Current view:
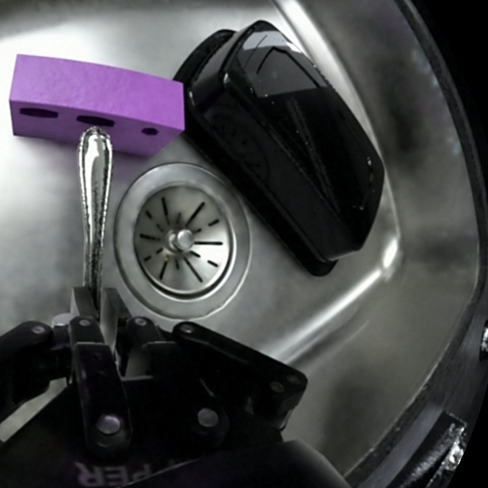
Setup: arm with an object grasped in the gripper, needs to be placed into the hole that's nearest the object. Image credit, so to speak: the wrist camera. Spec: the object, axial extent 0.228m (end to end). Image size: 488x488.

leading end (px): [95, 128]
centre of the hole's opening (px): [96, 121]
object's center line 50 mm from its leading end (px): [94, 212]
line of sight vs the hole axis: 64°
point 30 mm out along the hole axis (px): [92, 169]
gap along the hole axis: 0.46 cm
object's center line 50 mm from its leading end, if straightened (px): [87, 212]
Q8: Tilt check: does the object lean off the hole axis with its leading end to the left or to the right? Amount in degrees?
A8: left, 5°
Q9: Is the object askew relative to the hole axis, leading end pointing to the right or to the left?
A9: left
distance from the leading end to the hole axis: 0.03 cm
